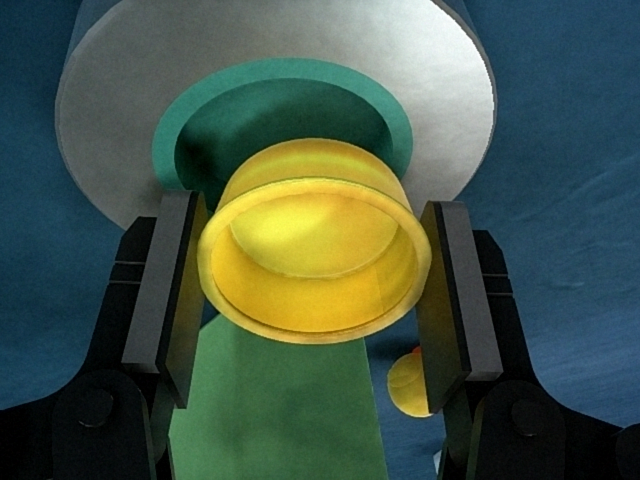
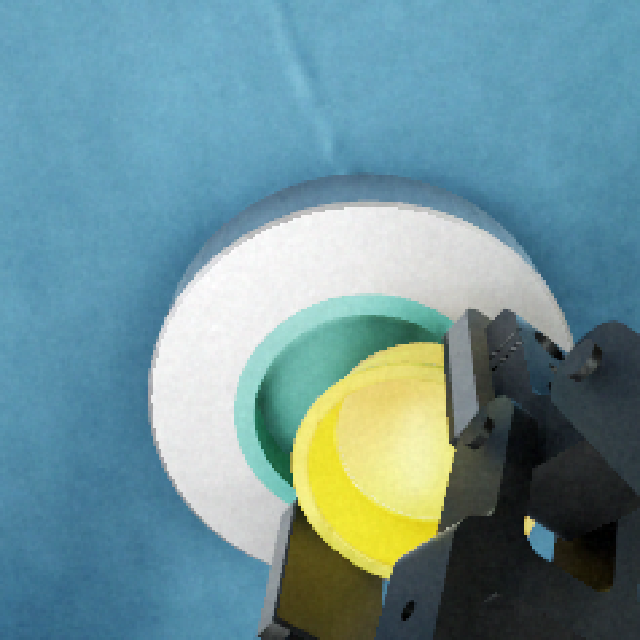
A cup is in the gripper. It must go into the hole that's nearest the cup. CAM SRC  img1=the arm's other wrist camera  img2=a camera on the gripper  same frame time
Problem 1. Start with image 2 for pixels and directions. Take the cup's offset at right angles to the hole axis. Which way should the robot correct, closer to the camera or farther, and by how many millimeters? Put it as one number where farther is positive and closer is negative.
-3 mm
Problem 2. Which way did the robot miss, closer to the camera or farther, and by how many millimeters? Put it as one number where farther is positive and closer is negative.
+3 mm
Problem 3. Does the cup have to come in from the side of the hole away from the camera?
Yes
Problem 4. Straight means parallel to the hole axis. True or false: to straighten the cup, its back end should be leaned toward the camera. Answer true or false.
false
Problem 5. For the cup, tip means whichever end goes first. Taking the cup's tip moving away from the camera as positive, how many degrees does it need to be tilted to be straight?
-5.4°
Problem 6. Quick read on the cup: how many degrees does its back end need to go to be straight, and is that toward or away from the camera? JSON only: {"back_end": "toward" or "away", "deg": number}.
{"back_end": "away", "deg": 5.4}
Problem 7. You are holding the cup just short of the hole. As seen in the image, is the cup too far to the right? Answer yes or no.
Yes
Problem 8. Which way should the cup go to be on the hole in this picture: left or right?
left
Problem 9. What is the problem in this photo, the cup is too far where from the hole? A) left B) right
B
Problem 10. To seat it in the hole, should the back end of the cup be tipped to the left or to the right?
right
